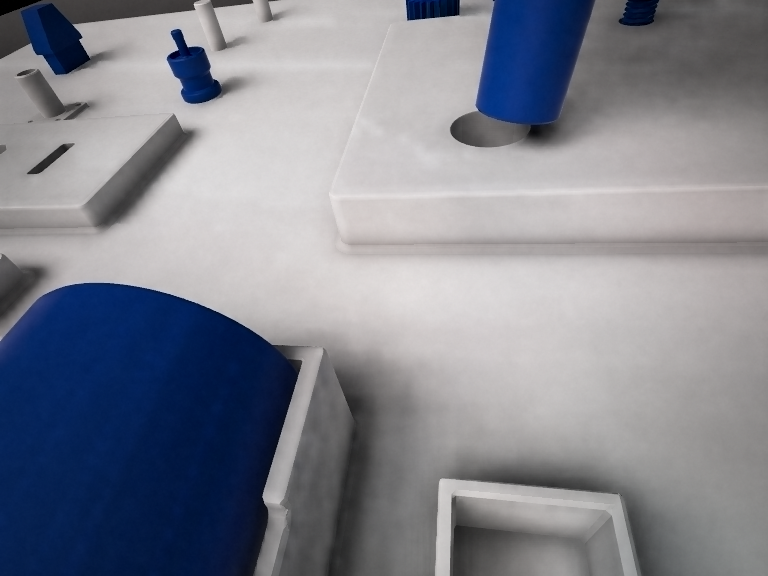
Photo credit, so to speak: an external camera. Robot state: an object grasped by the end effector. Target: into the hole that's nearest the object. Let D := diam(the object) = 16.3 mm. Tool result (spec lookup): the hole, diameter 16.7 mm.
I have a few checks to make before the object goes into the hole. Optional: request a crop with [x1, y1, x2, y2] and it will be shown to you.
[320, 0, 600, 280]
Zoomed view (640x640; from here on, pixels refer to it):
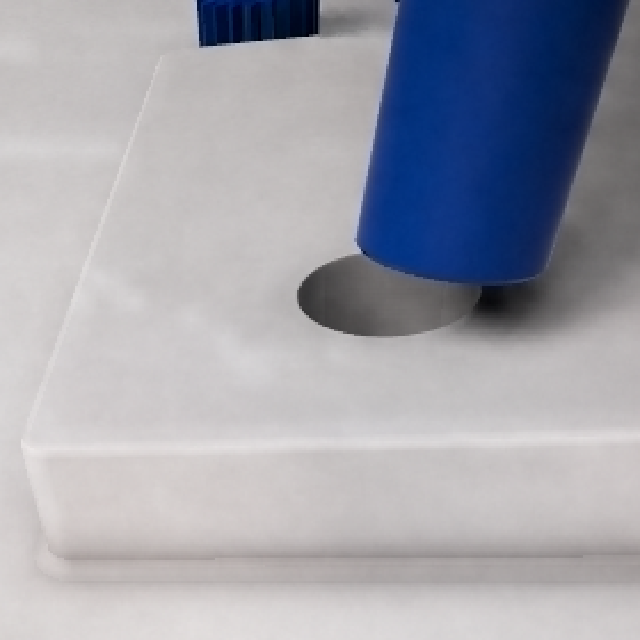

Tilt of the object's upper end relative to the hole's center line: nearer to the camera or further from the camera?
Further

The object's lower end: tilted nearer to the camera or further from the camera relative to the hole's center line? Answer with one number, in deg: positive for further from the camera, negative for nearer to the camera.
-11

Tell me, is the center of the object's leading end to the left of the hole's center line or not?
No

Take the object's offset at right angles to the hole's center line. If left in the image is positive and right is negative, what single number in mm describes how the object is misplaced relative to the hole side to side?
-5 mm

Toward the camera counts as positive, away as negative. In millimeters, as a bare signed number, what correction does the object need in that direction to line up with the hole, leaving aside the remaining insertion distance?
-5

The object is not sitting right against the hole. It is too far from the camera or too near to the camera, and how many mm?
Too near to the camera, by 5 mm.

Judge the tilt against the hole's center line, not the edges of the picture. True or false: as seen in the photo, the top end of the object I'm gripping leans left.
False

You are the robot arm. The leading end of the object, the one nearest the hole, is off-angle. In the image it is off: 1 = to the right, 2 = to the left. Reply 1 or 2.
2
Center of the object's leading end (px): [448, 256]
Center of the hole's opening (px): [387, 289]
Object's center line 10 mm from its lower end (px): [480, 126]
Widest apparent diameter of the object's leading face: 193 px
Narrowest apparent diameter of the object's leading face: 52 px
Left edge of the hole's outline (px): [298, 290]
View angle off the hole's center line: 63°
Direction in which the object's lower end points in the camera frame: [-0.06, 0.78, 0.62]
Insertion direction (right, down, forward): [0.12, 0.67, 0.73]
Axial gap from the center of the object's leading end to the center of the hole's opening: 6 mm
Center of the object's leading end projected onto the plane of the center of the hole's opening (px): [442, 316]
